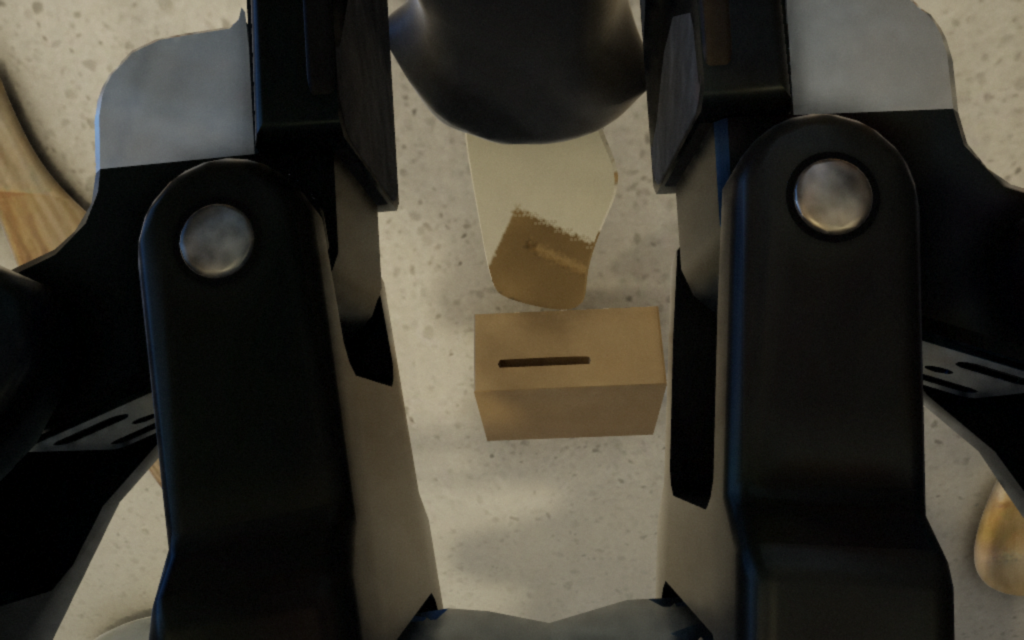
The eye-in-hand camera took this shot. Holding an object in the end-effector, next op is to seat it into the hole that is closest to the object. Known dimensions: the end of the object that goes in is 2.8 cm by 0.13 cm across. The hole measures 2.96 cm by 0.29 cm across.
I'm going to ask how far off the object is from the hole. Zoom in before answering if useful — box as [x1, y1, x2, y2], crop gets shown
[260, 30, 760, 530]
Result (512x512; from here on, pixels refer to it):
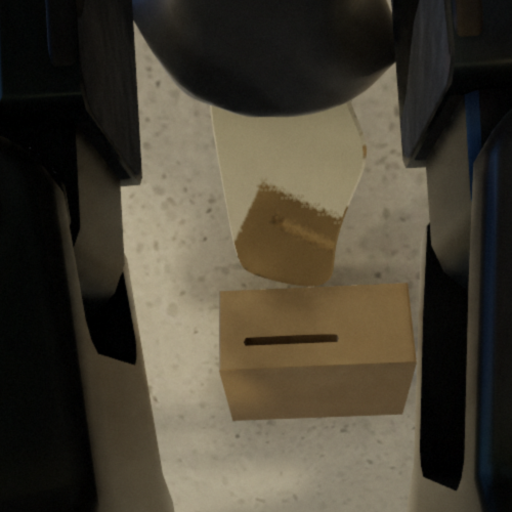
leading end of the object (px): [285, 281]
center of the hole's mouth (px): [291, 339]
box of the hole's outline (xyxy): [243, 334, 338, 345]
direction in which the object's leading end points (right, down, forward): [0.05, 0.20, 0.98]
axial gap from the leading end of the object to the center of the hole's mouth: 6 mm
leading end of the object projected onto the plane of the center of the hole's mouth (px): [286, 290]

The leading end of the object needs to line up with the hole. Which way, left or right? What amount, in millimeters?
0 mm

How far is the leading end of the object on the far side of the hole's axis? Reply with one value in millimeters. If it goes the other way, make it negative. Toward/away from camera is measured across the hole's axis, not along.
+17

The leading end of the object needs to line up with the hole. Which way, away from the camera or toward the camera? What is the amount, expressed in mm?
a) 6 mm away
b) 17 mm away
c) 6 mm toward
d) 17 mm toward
d

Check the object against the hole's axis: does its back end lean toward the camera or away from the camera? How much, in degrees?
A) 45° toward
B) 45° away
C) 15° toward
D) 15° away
C

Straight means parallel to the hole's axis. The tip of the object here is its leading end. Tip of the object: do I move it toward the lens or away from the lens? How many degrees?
Toward the lens, 15°

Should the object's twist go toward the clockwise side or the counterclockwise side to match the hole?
counterclockwise

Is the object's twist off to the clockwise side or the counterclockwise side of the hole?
clockwise
